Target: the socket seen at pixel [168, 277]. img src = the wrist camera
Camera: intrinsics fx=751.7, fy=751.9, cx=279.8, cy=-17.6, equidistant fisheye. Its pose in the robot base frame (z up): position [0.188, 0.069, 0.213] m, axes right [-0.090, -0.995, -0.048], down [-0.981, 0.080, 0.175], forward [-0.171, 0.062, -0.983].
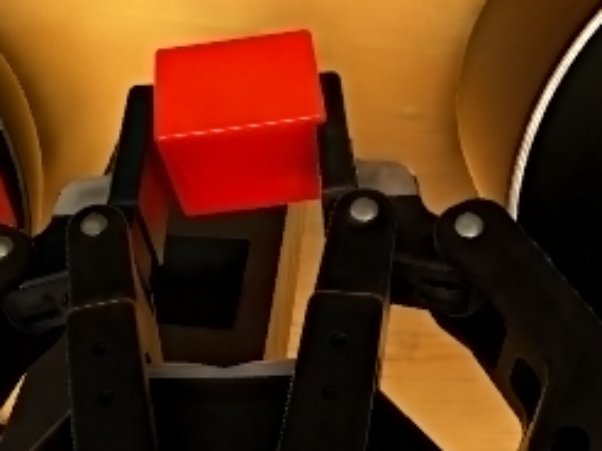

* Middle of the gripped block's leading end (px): (253, 165)
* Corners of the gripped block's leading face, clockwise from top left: (182, 133), (318, 116), (332, 199), (184, 217)
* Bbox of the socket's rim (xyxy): [82, 231, 251, 329]
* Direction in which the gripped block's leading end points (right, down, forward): [0.09, 0.71, 0.70]
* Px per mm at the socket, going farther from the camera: 2.8
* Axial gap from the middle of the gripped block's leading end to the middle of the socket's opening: 30.8 mm
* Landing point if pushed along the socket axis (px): (267, 242)
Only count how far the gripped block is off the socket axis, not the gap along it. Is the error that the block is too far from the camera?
Yes
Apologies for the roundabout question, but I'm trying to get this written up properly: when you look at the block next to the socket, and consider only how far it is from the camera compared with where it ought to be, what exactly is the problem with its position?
It's too far from the camera
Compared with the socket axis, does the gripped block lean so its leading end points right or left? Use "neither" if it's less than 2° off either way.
Right
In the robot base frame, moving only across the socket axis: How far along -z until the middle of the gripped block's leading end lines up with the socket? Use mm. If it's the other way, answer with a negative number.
-10.8
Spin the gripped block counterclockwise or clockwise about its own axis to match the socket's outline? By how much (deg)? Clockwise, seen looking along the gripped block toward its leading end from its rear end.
Clockwise, 12°
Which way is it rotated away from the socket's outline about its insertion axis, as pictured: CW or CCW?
CCW
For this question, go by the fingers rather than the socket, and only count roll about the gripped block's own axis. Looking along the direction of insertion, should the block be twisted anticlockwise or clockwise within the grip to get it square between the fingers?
clockwise
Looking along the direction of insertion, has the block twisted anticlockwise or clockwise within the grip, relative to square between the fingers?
anticlockwise
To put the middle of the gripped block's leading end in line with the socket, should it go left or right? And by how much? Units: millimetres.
Left, 29.1 mm
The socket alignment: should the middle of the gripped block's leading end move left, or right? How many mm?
Left, 29.1 mm
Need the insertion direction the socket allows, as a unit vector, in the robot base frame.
[-0.93, 0.00, -0.36]
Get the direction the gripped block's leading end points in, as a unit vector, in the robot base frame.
[-0.82, 0.01, -0.57]
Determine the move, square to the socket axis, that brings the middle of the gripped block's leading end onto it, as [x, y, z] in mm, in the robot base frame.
[-4.2, 27.0, 10.8]
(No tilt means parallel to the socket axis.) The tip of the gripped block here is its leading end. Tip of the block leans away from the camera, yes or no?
Yes
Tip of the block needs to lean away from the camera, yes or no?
No
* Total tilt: 13°
